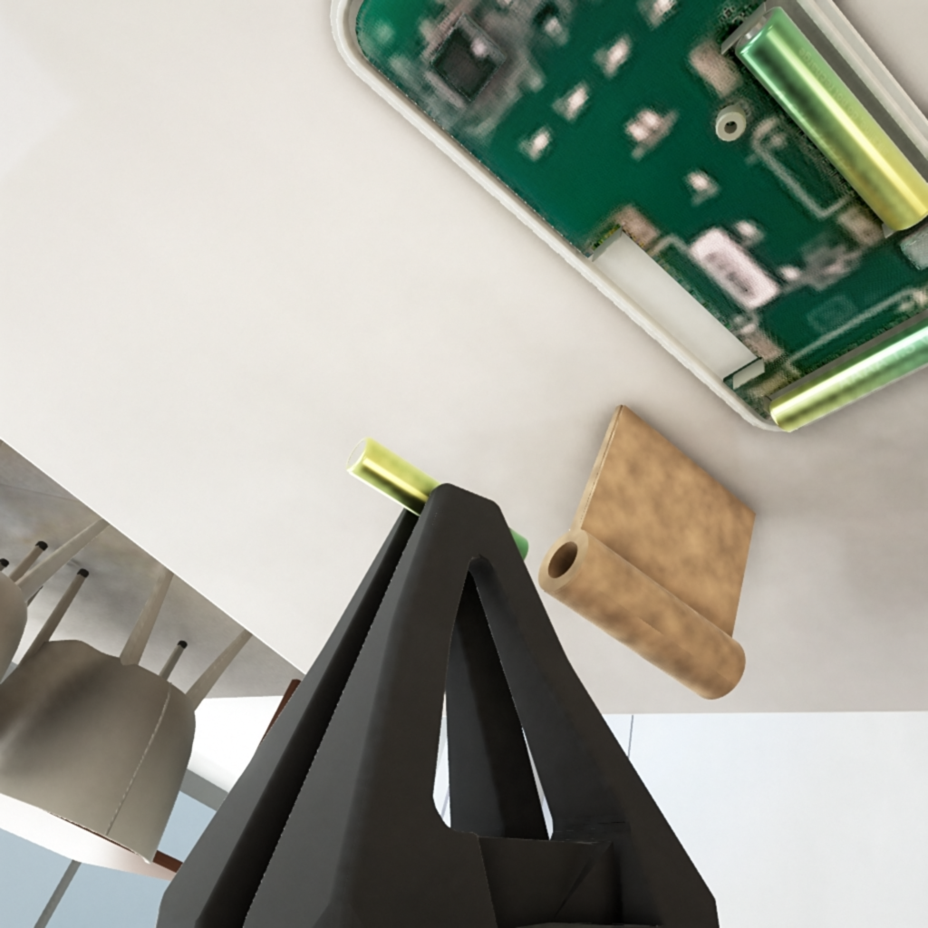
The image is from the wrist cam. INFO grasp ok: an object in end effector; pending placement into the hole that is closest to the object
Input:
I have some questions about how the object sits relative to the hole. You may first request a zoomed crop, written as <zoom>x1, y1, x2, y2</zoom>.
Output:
<zoom>450, 520, 570, 640</zoom>
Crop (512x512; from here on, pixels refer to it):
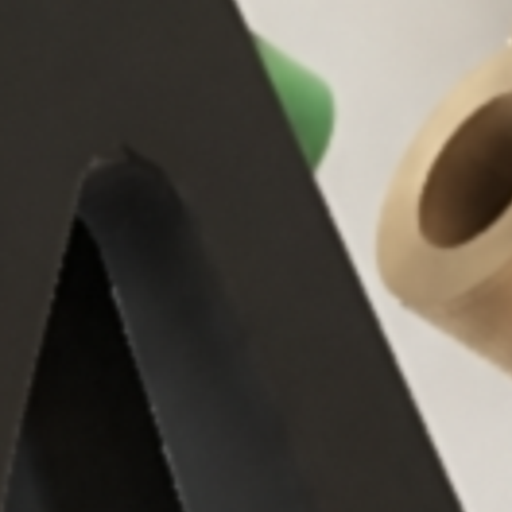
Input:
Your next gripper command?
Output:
Tilt the object's back end 6° to the far side, pivoting on its leading end. Shift the object 4.6 mm toward the top of the picture. Then push it straight in.
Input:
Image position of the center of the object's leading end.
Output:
(297,155)
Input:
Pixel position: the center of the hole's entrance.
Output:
(480,169)
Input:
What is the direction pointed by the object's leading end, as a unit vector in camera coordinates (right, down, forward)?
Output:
[0.76, 0.51, 0.41]
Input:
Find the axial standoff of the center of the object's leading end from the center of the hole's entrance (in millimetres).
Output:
8.9
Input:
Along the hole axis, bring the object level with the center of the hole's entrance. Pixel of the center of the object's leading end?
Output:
(431,247)
